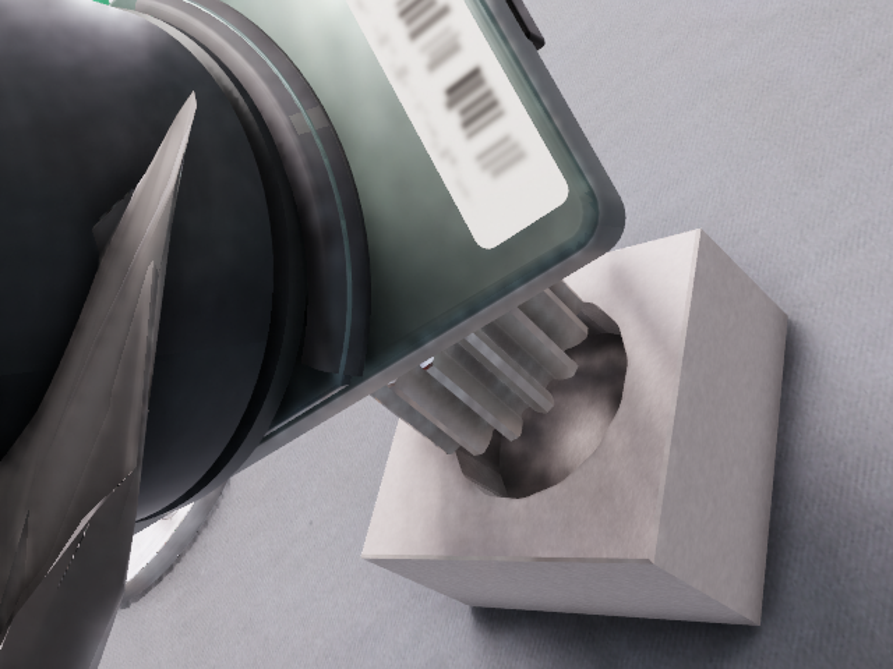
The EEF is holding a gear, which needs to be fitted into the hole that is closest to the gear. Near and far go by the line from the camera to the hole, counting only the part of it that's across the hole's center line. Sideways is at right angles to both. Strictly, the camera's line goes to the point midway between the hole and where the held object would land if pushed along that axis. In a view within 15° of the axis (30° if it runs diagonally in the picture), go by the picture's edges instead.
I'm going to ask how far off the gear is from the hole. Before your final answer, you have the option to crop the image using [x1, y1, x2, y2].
[280, 200, 710, 630]
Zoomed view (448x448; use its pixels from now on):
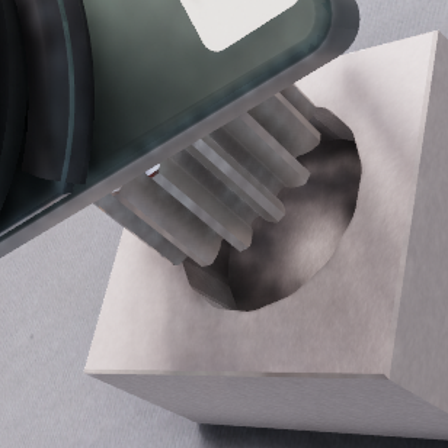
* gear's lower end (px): x=230, y=173
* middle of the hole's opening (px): x=264, y=203
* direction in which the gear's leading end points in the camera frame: [0.64, 0.56, 0.53]
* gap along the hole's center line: 5.4 mm
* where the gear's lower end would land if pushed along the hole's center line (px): x=247, y=185
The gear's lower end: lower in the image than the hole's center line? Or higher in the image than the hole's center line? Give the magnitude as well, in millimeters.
higher, 1.1 mm
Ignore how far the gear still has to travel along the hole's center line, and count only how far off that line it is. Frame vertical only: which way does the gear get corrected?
Toward the bottom
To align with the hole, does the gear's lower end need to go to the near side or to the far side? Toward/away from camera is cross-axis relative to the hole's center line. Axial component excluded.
near side
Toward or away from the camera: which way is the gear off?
Away from the camera
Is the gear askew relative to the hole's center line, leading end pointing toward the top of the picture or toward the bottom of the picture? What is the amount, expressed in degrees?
down, 6°
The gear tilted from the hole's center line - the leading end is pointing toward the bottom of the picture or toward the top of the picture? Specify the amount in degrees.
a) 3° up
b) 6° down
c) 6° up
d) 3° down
b
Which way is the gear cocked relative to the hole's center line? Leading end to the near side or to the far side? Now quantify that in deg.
near side, 3°
